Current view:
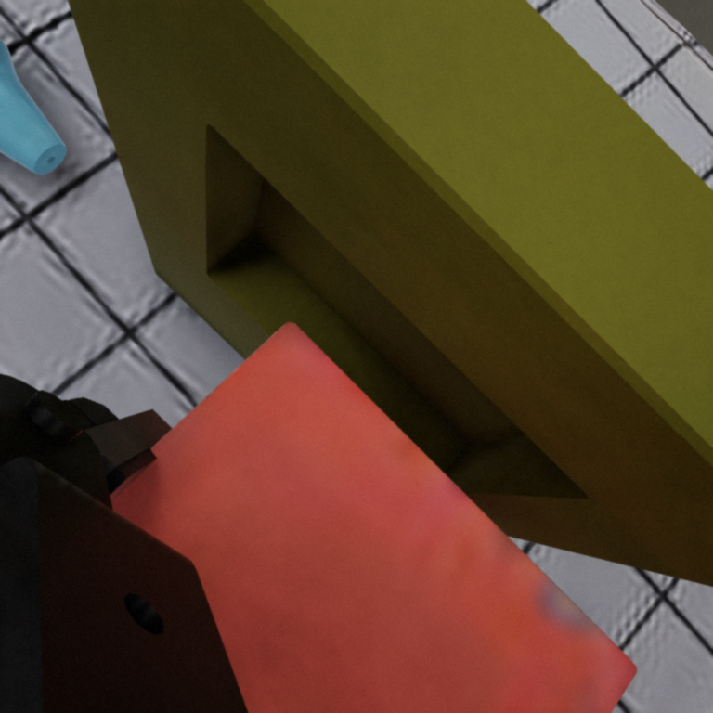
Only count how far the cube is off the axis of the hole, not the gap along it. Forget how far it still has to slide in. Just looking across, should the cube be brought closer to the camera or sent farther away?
closer

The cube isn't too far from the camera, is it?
Yes, it is.

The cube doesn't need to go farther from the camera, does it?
No, it doesn't.

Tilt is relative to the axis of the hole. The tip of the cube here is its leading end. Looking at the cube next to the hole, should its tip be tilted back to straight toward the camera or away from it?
Its tip should be tilted back toward the camera.

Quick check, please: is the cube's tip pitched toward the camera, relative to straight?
No

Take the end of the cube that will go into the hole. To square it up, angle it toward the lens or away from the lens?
Toward the lens

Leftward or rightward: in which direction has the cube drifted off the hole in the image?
Rightward
